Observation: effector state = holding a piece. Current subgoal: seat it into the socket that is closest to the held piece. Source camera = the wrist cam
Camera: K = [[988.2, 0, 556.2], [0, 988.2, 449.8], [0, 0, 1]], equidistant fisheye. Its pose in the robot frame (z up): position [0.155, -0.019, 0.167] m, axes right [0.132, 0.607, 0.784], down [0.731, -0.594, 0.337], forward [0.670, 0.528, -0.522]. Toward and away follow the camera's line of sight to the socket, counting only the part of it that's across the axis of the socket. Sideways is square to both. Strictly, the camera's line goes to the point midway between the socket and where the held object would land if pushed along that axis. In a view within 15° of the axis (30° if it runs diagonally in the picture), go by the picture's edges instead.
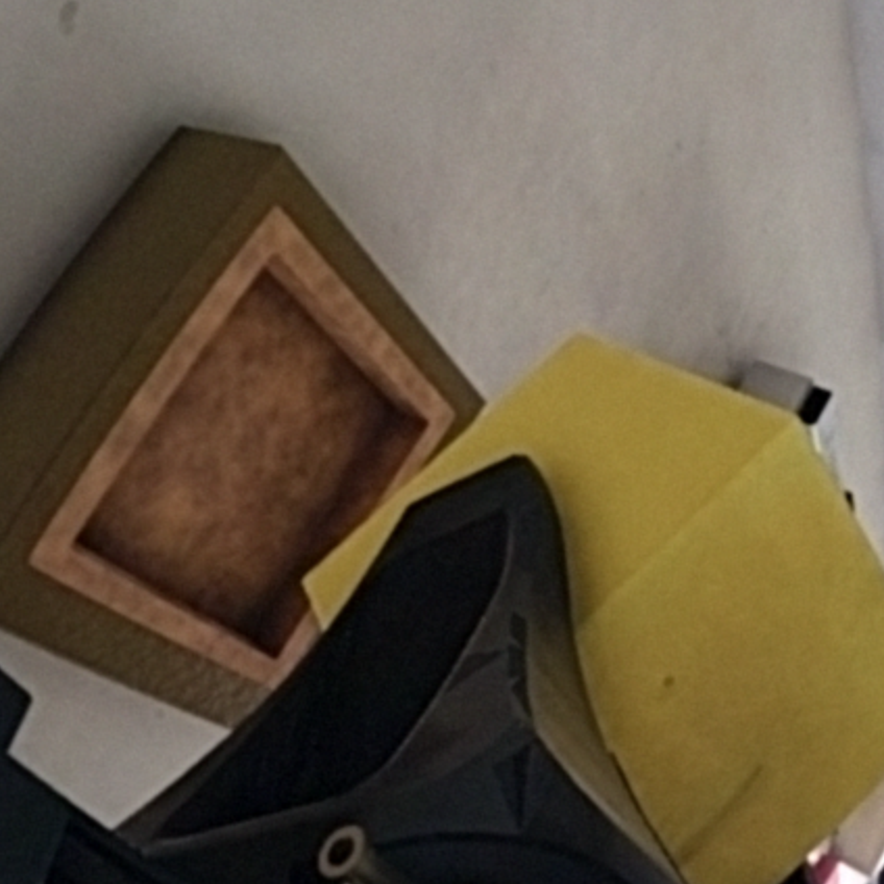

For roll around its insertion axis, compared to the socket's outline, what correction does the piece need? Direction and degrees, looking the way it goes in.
Counterclockwise 7°
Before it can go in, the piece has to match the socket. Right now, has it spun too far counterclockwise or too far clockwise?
clockwise
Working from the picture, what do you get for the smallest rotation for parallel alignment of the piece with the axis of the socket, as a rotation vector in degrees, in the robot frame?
[-23, 20, 0]
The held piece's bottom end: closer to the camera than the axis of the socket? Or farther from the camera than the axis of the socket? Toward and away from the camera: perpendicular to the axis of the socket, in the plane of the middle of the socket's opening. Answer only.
Farther
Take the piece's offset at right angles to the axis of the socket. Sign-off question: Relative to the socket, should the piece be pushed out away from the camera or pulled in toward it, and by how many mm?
In toward the camera, 17.6 mm
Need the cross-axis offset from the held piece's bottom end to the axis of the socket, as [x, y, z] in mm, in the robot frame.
[-11.5, -15.6, 0.0]
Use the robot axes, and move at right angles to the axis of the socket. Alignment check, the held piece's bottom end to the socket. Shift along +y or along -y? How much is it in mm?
15.6 mm -y
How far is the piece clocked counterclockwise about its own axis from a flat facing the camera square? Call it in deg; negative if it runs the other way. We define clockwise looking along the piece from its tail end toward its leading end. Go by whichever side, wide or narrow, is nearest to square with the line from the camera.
-4
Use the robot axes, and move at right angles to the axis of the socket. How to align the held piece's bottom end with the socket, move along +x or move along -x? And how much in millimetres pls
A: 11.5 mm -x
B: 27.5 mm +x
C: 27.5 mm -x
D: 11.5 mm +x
A
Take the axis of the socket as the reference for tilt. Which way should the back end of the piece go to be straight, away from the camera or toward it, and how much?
Away from the camera, 29 degrees.
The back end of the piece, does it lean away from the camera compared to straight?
No
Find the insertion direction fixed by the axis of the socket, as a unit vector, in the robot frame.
[0.00, 0.00, -1.00]
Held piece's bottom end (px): (545, 574)
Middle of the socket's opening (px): (271, 476)
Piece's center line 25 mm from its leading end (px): (610, 636)
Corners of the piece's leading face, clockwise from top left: (299, 578), (578, 329), (746, 566), (517, 780)
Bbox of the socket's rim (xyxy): [68, 250, 431, 661]
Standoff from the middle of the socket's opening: 51.2 mm
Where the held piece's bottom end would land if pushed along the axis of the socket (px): (346, 470)
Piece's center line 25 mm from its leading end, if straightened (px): (667, 636)
